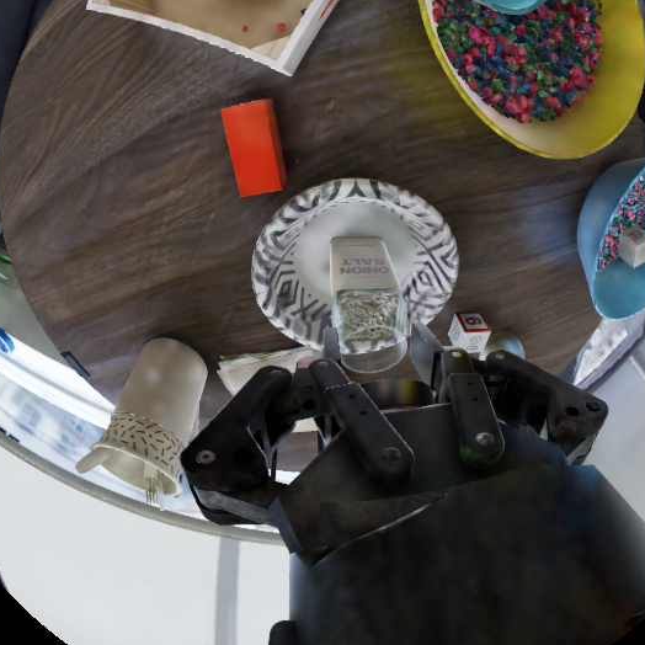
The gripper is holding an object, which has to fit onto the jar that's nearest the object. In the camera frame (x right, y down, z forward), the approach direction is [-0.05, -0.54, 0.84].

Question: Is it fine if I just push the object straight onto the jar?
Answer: No. Tilt the object's back end 2° right and 9° closer to the camera, pivoting on its leading end. Move the object 1.7 mm left and 4.1 mm farther from the camera. Then push it straight on.

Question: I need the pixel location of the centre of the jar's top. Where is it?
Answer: [372, 351]

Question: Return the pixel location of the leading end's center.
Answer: [385, 401]

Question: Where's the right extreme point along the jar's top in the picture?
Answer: [407, 344]

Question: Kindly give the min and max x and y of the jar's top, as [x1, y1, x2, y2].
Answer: [337, 325, 407, 373]

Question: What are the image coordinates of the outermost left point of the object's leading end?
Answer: [337, 407]

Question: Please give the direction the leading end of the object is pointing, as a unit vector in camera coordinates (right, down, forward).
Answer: [-0.04, -0.67, 0.74]

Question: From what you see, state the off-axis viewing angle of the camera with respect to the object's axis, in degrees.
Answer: 66°

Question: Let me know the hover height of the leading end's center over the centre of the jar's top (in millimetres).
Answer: 36.8 mm

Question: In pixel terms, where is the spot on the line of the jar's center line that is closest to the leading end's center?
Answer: [382, 406]

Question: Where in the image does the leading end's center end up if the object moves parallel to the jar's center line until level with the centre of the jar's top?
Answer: [374, 345]

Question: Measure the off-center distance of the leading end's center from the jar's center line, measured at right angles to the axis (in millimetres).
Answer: 4.5 mm
